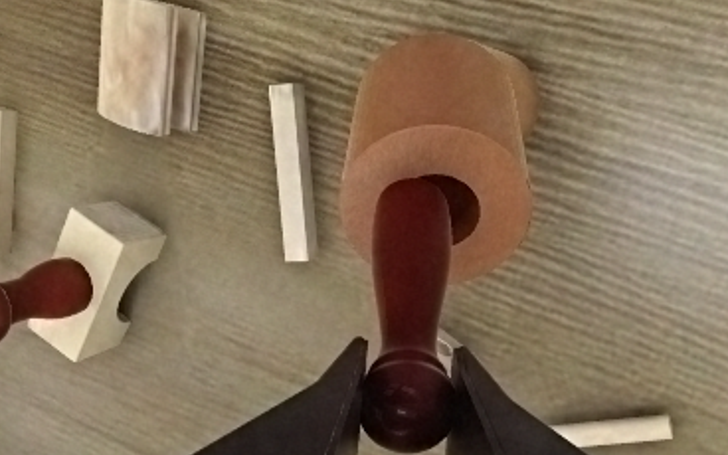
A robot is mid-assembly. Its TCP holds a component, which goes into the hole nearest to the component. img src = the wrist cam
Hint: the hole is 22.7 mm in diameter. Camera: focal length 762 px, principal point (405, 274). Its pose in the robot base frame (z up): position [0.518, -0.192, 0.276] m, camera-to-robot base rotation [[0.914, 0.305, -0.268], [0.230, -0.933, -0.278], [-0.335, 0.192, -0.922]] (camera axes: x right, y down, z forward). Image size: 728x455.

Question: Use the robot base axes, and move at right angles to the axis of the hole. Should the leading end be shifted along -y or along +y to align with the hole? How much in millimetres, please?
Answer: -y, 1 mm
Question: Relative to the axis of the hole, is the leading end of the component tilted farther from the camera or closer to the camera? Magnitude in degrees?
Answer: Closer, 0.4°
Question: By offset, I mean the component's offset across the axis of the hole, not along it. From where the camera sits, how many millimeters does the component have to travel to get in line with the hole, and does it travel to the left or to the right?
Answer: 6 mm, to the right
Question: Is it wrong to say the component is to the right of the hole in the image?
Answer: Yes
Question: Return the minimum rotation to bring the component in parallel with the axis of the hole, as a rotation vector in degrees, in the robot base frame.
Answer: [0, 0, 0]
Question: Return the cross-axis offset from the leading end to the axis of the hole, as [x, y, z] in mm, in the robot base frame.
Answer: [5.5, -1.1, -2.9]
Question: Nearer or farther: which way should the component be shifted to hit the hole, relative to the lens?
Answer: Farther
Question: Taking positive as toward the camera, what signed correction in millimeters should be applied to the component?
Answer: -3 mm
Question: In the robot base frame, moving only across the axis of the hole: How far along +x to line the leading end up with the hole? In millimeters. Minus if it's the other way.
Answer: 5
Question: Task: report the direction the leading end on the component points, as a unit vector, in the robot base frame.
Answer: [-0.38, 0.39, -0.84]
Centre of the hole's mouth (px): (435, 212)
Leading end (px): (412, 206)
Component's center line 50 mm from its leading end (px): (407, 351)
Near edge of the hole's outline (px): (436, 174)
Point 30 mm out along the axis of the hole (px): (434, 290)
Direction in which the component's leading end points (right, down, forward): [0.03, -0.64, 0.77]
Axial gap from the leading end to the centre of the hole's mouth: 1 mm
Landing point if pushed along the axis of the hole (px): (412, 203)
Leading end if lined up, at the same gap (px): (435, 216)
